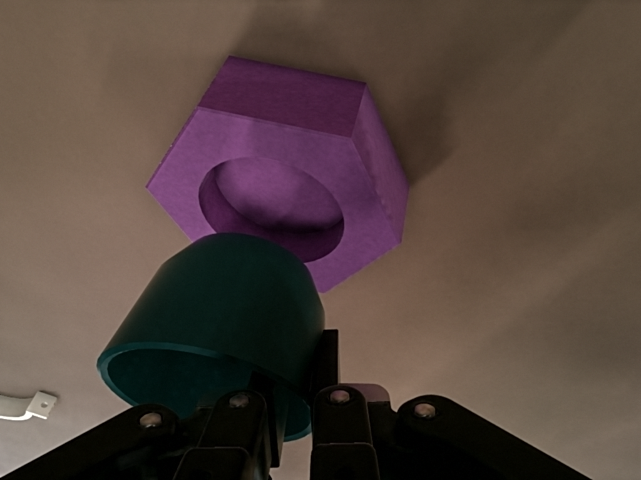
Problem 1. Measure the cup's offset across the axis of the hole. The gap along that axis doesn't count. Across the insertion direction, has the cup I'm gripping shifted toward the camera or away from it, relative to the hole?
It has shifted toward the camera.
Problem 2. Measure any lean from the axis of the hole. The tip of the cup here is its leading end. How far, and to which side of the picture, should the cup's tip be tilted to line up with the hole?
2° to the right
